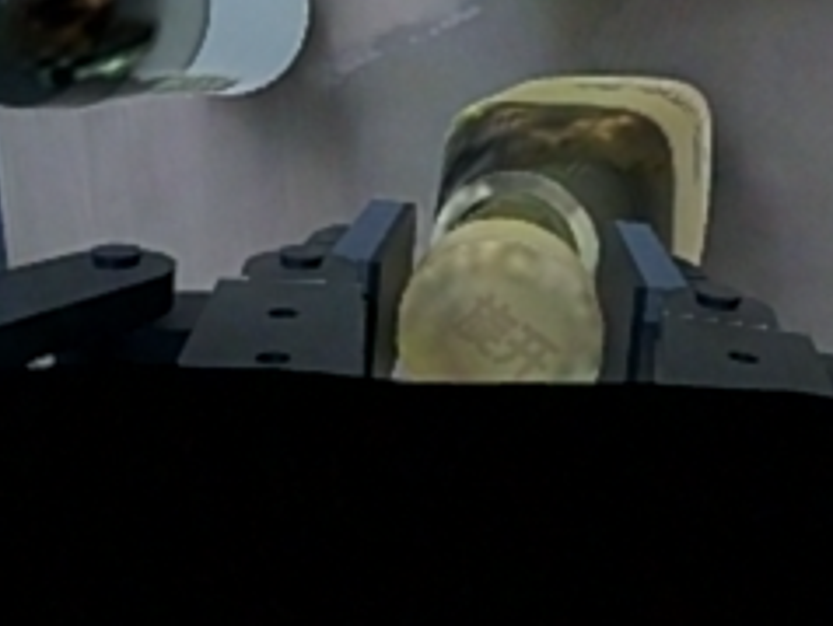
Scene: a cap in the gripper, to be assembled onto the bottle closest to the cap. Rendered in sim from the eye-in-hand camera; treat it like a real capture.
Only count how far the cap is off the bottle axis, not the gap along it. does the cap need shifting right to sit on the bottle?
no
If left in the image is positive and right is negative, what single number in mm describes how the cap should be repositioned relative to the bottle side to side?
+10 mm
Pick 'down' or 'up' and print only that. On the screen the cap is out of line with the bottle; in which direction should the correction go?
down
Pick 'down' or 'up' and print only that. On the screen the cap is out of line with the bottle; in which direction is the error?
up
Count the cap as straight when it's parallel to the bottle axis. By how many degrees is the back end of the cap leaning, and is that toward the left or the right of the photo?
14°, toward the right.
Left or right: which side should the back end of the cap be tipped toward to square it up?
Left
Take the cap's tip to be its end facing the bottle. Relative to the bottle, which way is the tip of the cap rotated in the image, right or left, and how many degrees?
Left, 14 degrees
